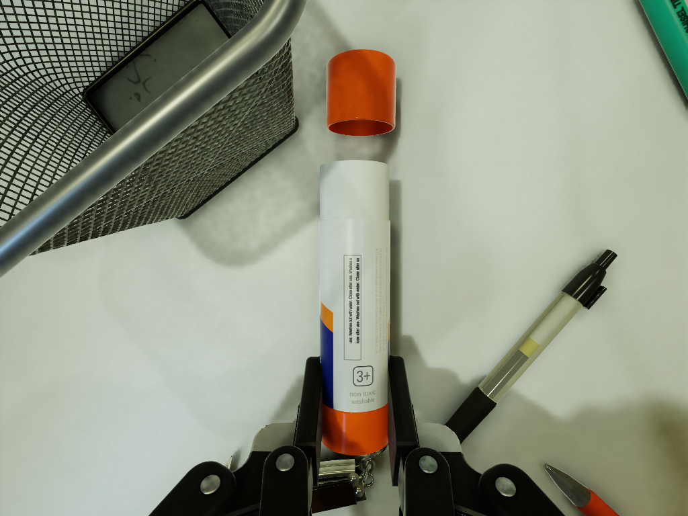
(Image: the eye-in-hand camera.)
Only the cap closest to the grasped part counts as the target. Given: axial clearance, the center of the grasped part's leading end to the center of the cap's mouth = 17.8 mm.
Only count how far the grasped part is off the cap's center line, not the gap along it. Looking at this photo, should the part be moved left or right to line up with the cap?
It should be moved right.

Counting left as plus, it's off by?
2.2 mm

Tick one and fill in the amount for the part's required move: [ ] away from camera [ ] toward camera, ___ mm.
Away from camera, 17.7 mm

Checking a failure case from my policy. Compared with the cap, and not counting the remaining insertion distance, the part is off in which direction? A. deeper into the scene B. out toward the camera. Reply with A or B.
B

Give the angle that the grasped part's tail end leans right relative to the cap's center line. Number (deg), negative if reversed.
+0.5
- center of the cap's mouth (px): [360, 128]
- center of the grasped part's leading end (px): [354, 167]
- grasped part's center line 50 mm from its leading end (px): [354, 305]
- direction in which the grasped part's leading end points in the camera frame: [0.00, -1.00, -0.05]
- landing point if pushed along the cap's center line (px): [354, 116]
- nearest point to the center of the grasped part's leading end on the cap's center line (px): [360, 173]
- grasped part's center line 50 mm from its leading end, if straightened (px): [353, 304]
